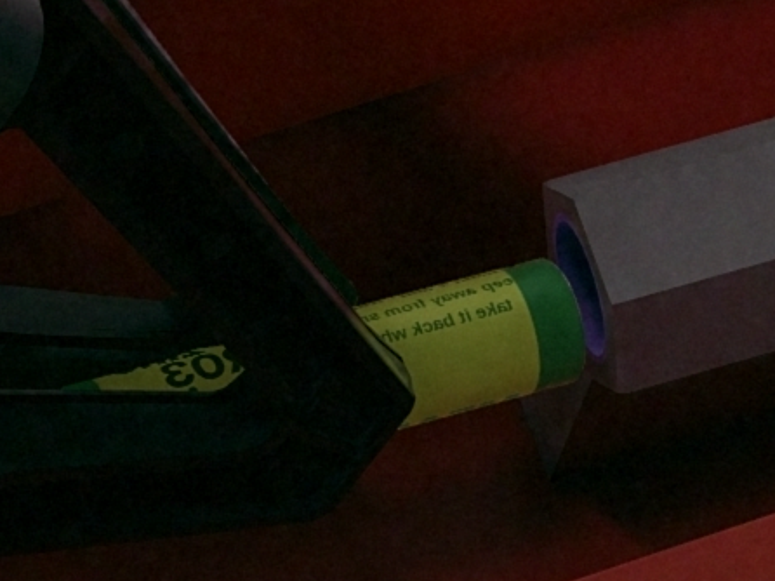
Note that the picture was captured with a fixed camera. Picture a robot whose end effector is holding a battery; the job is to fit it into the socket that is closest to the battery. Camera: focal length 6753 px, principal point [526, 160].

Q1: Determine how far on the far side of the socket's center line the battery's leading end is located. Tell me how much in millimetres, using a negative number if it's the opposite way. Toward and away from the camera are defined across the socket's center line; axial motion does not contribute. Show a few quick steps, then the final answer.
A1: Leading end at [574, 315], socket at [580, 288]
Gap along the axis ≈ 1.5 mm
Pushed straight in, it lands at [591, 310]
Its miss has a component of 5.4 px nearer to the camera
Scale that way ≈ 2.81 px/mm
Offset = 5.4 / 2.81 = 1.9 mm
Answer: -1.9
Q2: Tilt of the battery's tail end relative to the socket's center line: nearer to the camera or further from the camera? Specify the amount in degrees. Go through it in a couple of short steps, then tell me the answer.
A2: If it were straight, the battery would be seen about 77° from end-on
It's seen about 70° from end-on
Its tail end leans 77 - 70 = 7° nearer to the camera, so its leading end points further from the camera
Answer: 7° nearer
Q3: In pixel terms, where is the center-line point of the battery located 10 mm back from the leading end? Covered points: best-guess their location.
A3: [460, 346]
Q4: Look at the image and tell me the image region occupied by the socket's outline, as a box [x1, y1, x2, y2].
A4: [555, 220, 604, 355]
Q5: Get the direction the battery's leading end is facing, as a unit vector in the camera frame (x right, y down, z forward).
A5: [0.91, -0.23, 0.34]
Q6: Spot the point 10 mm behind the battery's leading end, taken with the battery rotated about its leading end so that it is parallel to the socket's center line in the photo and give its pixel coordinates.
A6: [456, 348]
